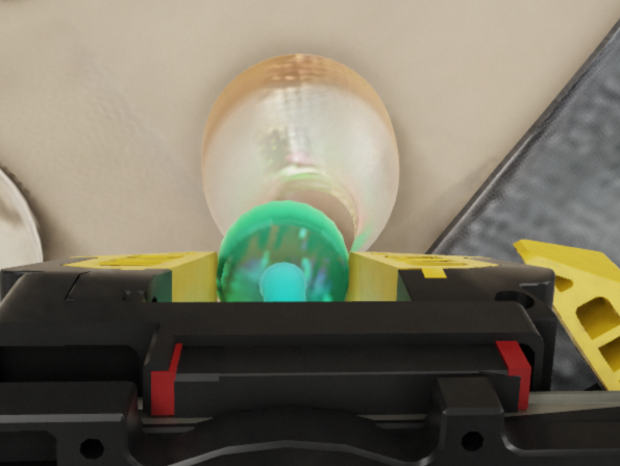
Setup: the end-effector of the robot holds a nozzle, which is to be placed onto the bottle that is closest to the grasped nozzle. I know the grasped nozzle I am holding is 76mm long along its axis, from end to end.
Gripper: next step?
Move the nozzle 7.2 mm right and 1.7 mm toward the camera. Then push it straight on.
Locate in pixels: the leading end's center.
[283, 260]
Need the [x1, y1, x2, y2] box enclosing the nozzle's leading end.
[217, 199, 347, 320]
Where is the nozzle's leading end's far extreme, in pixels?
[289, 320]
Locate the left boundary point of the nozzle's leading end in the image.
[218, 267]
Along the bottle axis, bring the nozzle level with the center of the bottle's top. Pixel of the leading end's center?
[282, 243]
